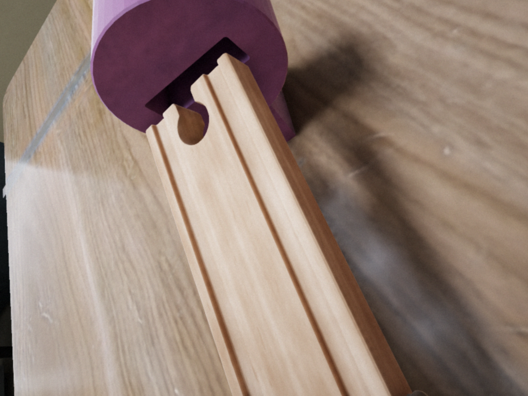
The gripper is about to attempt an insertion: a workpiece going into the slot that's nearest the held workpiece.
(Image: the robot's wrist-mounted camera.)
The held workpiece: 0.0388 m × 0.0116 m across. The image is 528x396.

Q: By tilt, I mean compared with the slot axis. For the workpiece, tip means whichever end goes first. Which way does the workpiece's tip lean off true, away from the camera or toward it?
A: Toward
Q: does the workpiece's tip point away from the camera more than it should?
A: no
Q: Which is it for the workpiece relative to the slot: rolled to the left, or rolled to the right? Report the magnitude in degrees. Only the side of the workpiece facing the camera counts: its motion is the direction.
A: Left, 2°
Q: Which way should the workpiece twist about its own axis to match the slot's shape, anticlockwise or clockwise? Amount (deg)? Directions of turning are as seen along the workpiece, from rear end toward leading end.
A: Clockwise, 2°
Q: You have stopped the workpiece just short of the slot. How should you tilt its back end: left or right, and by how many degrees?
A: Left, 11°
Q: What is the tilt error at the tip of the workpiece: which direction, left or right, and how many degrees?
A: Left, 11°
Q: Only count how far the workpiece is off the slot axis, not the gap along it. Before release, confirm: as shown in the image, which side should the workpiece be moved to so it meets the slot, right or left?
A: Right
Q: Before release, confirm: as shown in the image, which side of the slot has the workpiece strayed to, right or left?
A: Left
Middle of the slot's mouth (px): (195, 82)
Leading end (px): (194, 99)
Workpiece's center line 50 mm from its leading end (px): (252, 241)
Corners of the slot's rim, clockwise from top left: (143, 105), (225, 35), (251, 57), (170, 120)
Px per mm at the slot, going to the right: 3.0
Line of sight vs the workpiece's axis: 53°
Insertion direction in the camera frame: [-0.18, -0.86, 0.47]
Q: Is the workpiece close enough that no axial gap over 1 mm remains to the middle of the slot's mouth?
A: No
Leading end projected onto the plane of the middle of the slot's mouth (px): (190, 76)
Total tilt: 12°
